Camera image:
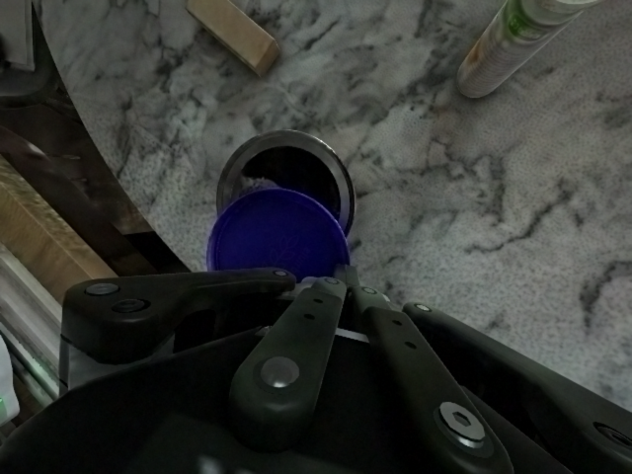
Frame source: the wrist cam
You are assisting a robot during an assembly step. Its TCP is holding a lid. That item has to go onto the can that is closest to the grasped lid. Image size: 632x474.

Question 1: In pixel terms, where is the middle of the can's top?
(281,205)
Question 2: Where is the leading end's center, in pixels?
(279,262)
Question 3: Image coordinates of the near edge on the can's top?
(350,177)
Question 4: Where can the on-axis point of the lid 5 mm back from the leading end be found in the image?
(276,263)
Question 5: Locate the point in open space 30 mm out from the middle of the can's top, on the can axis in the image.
(260,205)
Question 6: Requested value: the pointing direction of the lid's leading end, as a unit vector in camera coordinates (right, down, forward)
[0.20, -0.11, 0.97]
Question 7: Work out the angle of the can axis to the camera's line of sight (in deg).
19°
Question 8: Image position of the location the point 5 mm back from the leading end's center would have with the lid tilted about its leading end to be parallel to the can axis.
(276,264)
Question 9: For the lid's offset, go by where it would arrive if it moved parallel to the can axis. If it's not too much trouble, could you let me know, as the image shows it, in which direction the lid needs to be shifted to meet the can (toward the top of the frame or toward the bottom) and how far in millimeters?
Toward the top of the frame, 31.3 mm
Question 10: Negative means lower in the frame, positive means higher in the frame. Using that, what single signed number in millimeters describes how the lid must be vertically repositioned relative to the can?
+31.3 mm
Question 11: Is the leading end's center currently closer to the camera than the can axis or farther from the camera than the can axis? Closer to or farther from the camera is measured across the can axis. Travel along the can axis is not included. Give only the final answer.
farther
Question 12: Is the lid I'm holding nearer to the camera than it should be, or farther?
It's farther than it should be.
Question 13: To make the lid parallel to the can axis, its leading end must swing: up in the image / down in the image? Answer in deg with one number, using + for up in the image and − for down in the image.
+2
